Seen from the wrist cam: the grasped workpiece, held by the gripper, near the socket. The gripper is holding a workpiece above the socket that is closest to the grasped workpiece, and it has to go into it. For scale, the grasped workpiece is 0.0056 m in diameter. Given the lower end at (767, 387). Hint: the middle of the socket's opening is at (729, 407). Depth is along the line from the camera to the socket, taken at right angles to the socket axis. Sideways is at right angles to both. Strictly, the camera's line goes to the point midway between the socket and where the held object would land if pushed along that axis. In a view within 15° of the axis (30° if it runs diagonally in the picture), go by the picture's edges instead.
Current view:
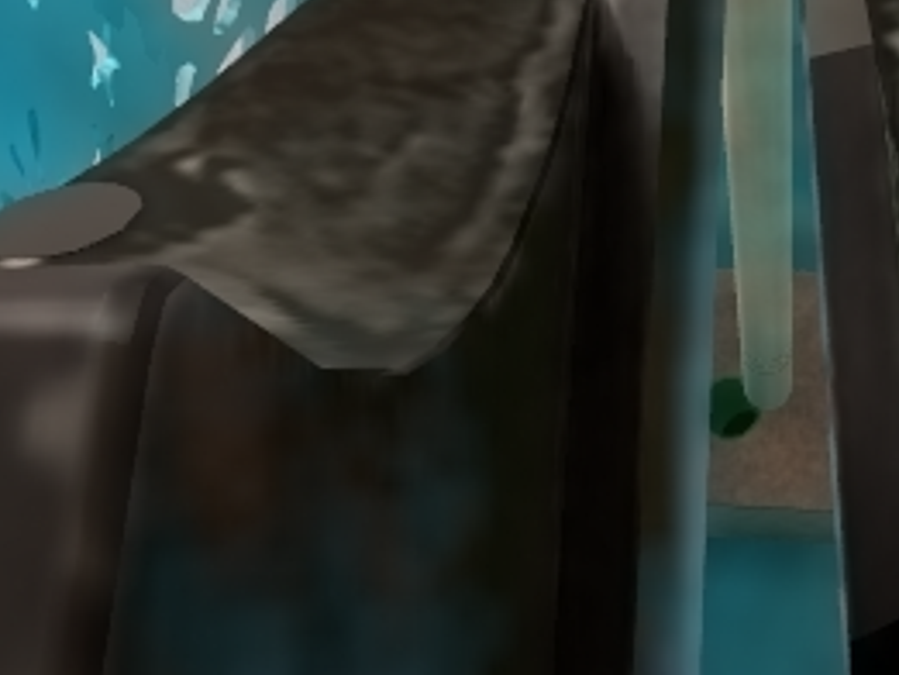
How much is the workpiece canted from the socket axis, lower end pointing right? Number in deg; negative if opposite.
-6
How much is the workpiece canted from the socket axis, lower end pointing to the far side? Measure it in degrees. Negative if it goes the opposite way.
+5
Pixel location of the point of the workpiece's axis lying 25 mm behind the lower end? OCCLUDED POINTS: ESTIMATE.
(765, 332)
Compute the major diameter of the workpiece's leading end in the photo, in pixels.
48
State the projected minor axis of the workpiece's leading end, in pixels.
47
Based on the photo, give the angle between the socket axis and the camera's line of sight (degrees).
17
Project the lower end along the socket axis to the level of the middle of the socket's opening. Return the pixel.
(774, 400)
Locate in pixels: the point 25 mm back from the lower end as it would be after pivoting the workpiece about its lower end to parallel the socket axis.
(735, 326)
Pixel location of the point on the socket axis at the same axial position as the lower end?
(722, 394)
